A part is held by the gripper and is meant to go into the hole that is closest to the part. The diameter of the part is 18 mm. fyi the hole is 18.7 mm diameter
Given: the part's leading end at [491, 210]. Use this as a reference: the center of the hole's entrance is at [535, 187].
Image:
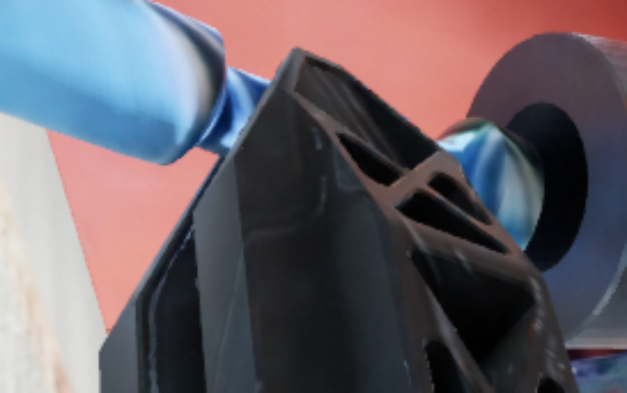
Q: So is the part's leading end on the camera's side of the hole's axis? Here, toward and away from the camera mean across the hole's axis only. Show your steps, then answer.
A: Leading end at [491, 210], hole at [535, 187]
Gap along the axis ≈ 2.5 mm
Pushed straight in, it lands at [510, 211]
Its miss has a component of 23.5 px away from the camera
Scale that way ≈ 5.23 px/mm
Offset = 23.5 / 5.23 = 4.5 mm
Answer: No
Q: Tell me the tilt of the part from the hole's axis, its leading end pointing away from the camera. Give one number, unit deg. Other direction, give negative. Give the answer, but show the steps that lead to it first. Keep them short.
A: If it were straight, the part would be seen about 56° from end-on
It's seen about 54° from end-on
Its rear end leans 56 - 54 = 2° towards the camera, so its leading end points away from the camera
Answer: +2
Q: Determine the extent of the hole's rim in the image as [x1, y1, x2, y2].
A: [487, 101, 588, 274]
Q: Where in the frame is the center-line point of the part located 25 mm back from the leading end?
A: [304, 137]
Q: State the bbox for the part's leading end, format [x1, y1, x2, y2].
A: [441, 134, 544, 286]
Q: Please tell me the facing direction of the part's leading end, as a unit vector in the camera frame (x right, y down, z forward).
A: [0.74, 0.33, 0.58]
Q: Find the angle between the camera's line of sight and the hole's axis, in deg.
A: 54
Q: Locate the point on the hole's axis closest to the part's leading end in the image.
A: [516, 186]
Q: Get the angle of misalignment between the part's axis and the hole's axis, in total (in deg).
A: 14
